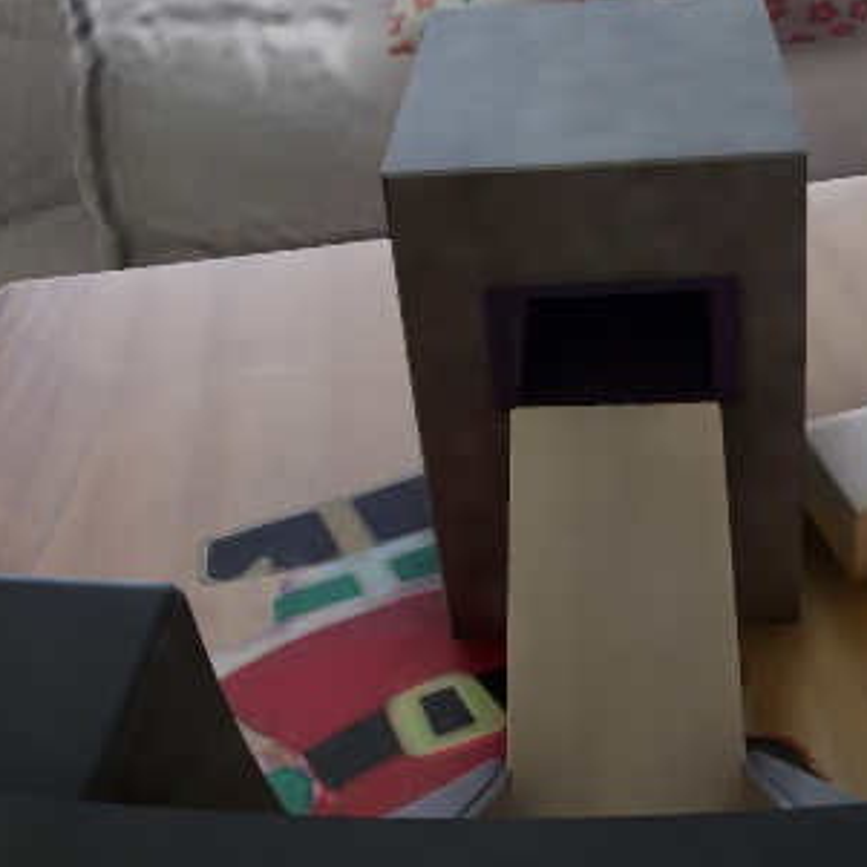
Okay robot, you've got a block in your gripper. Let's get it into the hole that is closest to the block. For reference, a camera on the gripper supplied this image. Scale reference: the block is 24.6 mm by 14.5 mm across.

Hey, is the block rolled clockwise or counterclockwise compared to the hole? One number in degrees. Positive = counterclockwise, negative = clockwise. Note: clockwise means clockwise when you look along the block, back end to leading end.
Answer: -2
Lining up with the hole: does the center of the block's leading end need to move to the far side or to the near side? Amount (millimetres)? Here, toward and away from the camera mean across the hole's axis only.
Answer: near side, 2.3 mm
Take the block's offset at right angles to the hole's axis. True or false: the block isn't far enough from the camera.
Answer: False
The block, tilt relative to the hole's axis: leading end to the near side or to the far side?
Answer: near side
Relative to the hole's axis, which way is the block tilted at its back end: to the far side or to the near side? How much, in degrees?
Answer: far side, 24°
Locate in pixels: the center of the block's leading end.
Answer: (615, 433)
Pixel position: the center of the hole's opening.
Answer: (614, 347)
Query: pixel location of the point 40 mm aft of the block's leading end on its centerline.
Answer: (625, 747)
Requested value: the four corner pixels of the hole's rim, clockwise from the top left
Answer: (508, 299), (713, 289), (716, 392), (519, 401)
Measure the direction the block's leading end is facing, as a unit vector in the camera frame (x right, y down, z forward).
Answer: [-0.02, -0.73, 0.68]
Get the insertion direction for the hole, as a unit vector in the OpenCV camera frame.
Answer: [0.01, -0.39, 0.92]
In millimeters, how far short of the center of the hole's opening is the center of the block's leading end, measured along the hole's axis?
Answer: 15.6 mm
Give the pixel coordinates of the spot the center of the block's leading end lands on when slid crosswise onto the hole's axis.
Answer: (614, 417)
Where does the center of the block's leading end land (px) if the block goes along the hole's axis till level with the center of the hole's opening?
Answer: (614, 362)
